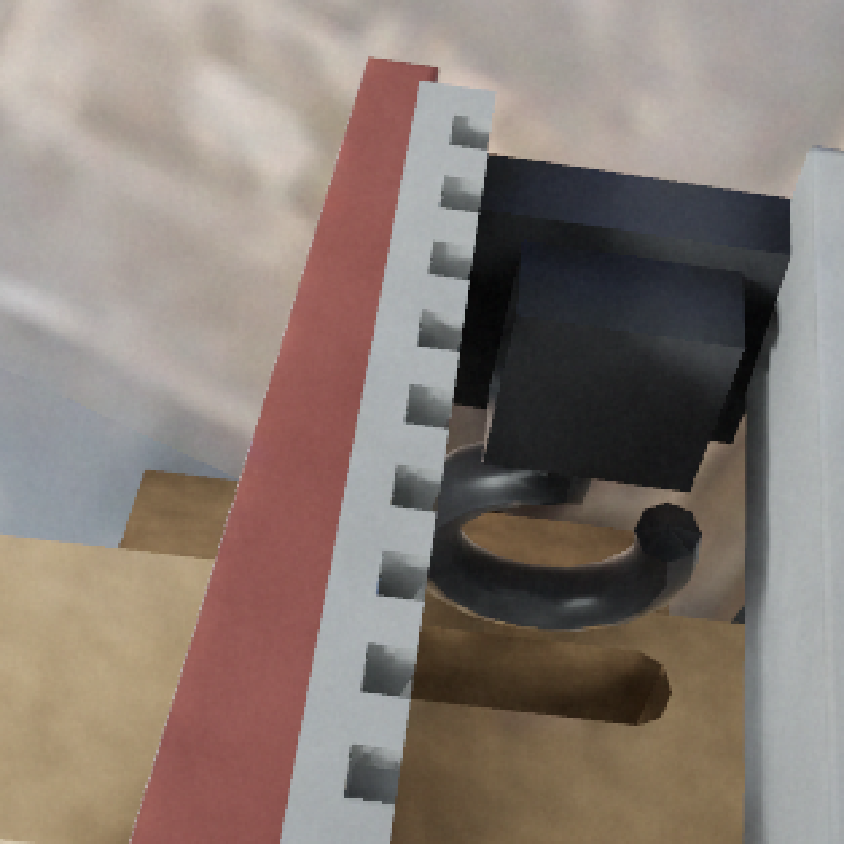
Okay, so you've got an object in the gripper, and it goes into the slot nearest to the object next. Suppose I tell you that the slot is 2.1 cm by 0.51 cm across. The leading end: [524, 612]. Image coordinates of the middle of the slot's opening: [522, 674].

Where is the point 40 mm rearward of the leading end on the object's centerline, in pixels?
[629, 255]
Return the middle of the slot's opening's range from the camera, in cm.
13.2 cm
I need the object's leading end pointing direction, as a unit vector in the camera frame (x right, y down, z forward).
[-0.14, 0.73, 0.67]
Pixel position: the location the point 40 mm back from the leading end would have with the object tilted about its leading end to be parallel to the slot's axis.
[595, 337]
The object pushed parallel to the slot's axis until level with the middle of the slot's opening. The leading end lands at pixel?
[521, 624]
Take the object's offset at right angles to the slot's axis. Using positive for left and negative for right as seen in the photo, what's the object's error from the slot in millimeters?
+0.9 mm
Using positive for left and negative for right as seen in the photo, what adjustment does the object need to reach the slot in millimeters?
-0.9 mm
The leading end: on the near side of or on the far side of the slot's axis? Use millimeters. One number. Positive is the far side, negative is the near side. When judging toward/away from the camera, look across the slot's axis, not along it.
3.3
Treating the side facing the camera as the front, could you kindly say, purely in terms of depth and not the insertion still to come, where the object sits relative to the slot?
Behind it
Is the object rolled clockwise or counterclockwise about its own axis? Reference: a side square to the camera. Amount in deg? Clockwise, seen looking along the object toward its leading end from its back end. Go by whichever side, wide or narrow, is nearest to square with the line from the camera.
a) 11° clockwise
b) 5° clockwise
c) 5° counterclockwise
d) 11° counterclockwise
d
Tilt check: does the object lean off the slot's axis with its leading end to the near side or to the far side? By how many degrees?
near side, 8°
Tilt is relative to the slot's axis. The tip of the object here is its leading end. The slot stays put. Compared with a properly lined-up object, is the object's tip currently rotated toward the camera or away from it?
The tip is rotated 8° toward the camera.
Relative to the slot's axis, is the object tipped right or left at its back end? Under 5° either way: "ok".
ok
